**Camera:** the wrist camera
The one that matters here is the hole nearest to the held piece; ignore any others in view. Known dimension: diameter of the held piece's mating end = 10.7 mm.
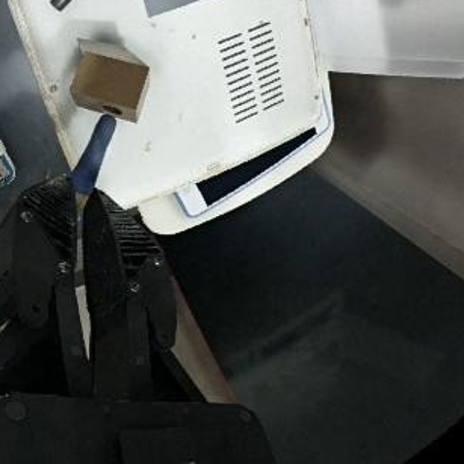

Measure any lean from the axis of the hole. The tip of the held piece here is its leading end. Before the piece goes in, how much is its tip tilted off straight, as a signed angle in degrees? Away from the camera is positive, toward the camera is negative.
-9°
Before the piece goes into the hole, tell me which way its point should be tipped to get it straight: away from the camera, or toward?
Away
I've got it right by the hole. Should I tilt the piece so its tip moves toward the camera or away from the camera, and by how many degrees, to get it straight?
Tip away from the camera, 9°
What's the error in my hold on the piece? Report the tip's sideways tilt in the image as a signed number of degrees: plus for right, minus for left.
3°
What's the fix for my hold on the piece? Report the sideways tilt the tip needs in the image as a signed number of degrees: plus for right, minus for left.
-3°
